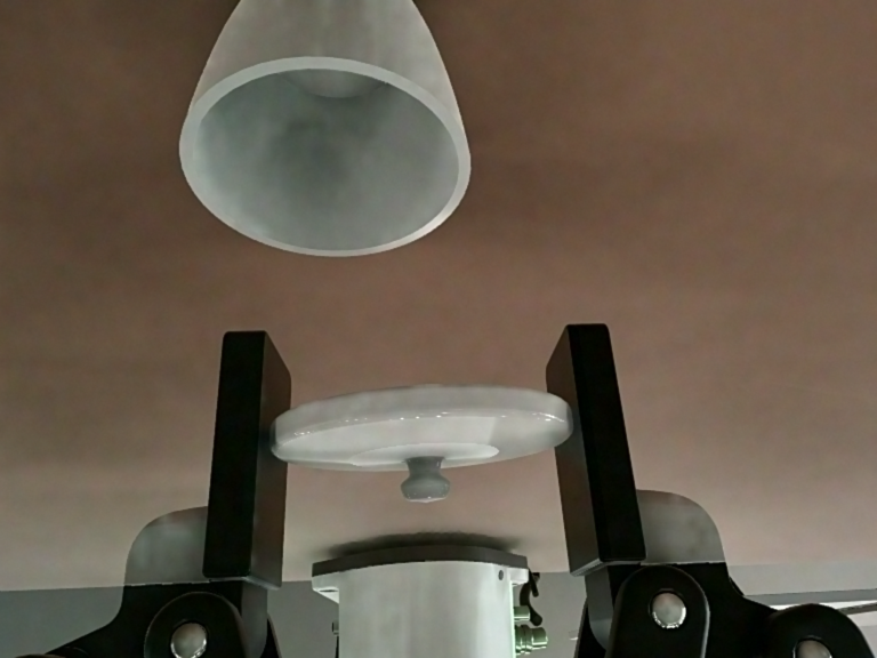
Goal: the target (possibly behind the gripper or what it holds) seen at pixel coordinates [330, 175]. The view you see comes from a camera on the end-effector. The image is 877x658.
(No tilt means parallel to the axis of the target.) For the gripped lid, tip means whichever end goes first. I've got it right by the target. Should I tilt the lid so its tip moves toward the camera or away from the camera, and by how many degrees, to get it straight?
Tip away from the camera, 8°

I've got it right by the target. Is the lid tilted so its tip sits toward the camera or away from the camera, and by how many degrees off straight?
Tip toward the camera, 8°

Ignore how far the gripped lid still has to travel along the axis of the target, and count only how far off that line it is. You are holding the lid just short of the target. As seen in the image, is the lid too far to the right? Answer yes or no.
Yes

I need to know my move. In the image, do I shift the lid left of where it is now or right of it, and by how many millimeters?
Left of it, 14.0 mm

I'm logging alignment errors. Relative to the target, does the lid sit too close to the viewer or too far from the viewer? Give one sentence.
It sits too far from the viewer.
